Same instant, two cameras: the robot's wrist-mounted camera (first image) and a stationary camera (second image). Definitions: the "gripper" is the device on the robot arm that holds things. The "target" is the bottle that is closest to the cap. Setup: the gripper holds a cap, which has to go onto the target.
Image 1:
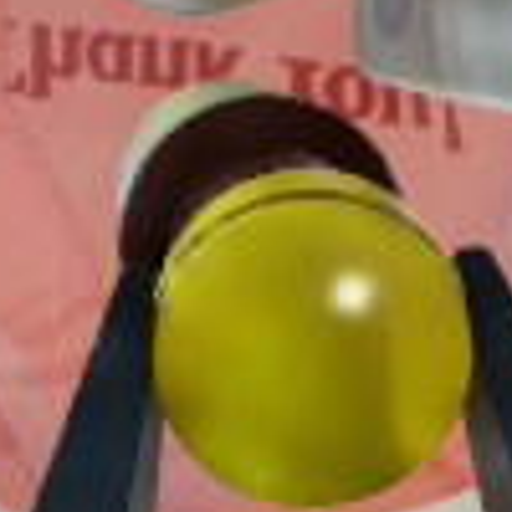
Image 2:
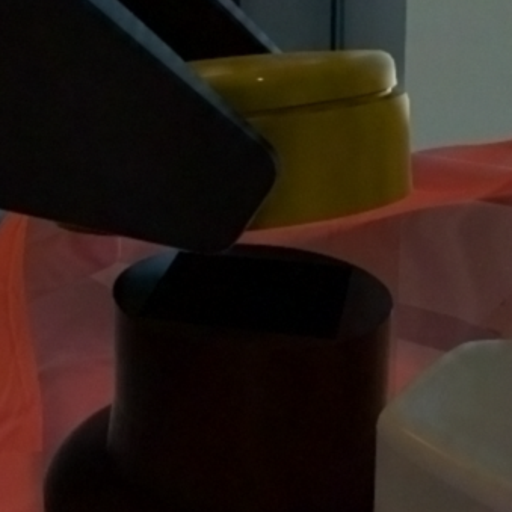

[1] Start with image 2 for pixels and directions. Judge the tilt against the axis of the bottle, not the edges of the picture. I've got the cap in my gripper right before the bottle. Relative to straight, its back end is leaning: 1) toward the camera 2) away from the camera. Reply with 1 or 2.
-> 2
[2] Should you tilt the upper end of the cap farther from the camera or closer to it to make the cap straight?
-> closer
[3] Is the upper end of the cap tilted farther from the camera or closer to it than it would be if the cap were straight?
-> farther
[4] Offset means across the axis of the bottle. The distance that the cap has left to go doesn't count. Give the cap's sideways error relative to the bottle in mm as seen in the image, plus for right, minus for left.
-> -3 mm
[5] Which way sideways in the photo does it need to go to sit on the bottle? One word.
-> right
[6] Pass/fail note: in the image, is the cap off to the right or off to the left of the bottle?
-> Off to the left
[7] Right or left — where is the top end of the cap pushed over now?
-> It is pushed over to the left.
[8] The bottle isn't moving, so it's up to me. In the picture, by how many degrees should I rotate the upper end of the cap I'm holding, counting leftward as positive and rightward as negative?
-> -7°
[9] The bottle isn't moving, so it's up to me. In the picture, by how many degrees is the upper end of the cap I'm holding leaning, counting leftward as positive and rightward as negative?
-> 7°
